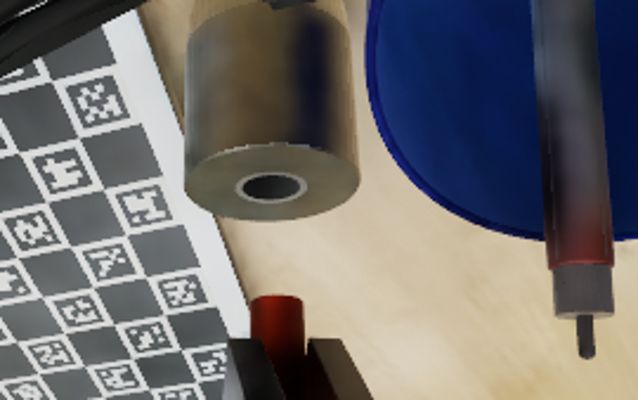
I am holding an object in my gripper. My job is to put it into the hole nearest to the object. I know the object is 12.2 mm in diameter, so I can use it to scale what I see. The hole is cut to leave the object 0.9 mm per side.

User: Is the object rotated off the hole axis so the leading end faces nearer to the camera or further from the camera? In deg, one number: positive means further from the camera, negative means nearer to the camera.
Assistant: -1

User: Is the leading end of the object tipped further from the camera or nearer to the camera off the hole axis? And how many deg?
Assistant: Nearer, 1°

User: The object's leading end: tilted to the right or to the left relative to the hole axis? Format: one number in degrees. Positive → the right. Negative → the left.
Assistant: 0

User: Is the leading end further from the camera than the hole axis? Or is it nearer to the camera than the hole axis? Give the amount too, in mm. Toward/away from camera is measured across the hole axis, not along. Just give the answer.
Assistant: Nearer, 4.8 mm

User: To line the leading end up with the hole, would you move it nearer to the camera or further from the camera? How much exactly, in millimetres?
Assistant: Further, 4.8 mm

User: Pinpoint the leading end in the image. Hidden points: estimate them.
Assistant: (276, 301)

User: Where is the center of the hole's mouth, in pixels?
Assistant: (271, 188)

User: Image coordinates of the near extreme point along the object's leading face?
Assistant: (276, 293)

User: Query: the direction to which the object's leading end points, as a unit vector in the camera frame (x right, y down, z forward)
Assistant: [0.01, -0.94, 0.33]

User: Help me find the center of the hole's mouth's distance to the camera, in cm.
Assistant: 19.4 cm

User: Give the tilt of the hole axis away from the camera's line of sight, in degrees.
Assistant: 65°

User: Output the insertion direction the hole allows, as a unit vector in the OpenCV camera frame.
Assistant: [0.01, -0.94, 0.35]

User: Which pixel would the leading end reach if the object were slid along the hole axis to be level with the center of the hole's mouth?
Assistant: (273, 179)
